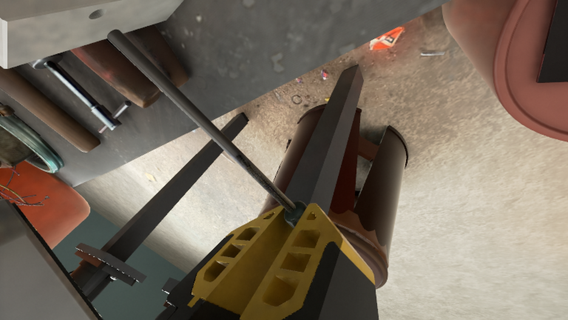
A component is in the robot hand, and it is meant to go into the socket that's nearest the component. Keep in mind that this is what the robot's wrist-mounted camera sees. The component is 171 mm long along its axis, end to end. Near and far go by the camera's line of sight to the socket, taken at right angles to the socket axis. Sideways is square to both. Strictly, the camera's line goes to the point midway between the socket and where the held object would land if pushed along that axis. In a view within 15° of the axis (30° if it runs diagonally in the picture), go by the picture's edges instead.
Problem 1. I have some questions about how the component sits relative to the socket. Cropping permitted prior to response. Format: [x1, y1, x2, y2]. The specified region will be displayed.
[50, 0, 200, 150]
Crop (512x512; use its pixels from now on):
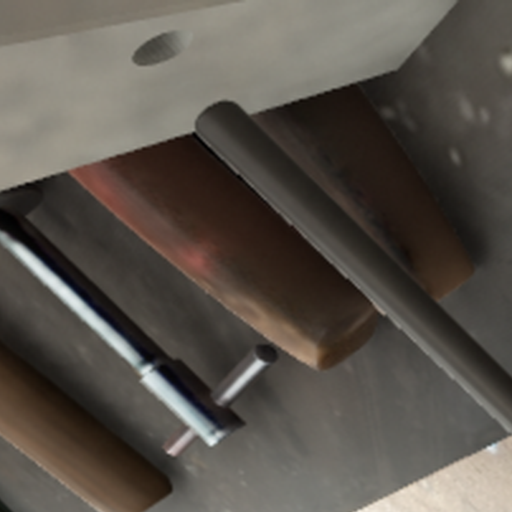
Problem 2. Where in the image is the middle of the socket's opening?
(163, 48)
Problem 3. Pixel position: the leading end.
(212, 113)
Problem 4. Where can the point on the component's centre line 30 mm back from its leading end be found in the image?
(451, 353)
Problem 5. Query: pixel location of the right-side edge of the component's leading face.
(233, 99)
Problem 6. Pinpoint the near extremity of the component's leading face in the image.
(204, 104)
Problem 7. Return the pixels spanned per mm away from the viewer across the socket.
4.5
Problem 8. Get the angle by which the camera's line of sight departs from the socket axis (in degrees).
72°
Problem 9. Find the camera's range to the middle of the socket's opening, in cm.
10.8 cm
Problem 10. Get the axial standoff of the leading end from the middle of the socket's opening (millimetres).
7.2 mm
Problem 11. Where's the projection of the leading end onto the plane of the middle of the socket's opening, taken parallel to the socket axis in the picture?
(147, 35)
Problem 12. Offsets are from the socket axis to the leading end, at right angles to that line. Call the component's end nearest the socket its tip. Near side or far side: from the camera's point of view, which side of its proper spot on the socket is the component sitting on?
Near side
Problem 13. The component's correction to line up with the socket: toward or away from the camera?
Away
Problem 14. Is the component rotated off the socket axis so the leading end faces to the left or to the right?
left
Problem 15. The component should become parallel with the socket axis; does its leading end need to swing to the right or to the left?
right
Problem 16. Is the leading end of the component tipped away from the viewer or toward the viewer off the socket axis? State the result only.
away
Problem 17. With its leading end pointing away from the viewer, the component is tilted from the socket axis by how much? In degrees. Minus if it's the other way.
6
